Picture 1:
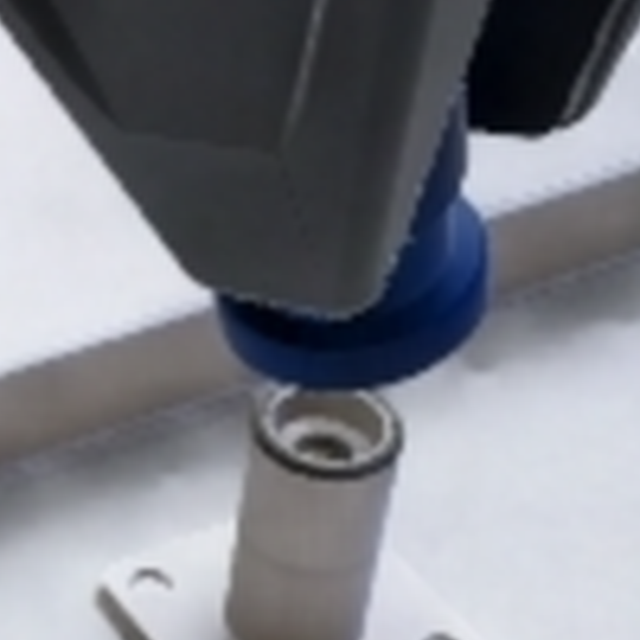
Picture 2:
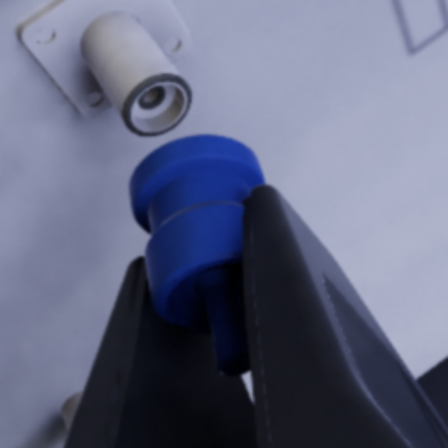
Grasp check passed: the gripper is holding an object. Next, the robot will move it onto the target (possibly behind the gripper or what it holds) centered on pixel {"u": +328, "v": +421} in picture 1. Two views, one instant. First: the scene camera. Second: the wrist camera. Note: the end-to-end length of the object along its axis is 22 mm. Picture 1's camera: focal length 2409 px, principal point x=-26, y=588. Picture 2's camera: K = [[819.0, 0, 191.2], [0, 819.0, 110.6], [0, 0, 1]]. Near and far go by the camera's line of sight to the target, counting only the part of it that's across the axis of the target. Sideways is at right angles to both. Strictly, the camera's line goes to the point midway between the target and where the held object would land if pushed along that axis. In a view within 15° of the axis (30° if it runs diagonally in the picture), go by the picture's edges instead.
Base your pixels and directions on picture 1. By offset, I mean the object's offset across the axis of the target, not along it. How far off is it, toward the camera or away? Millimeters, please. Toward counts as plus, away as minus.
+2.2 mm
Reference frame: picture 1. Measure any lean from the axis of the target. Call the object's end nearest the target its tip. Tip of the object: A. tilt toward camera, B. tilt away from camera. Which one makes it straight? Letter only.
A
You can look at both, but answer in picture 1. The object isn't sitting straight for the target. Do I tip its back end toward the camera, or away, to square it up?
Away
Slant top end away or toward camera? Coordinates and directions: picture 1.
away
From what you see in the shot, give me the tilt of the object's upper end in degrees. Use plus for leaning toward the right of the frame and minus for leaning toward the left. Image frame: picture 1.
-13°
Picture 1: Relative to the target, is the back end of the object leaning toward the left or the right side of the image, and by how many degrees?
Toward the left side, 13 degrees
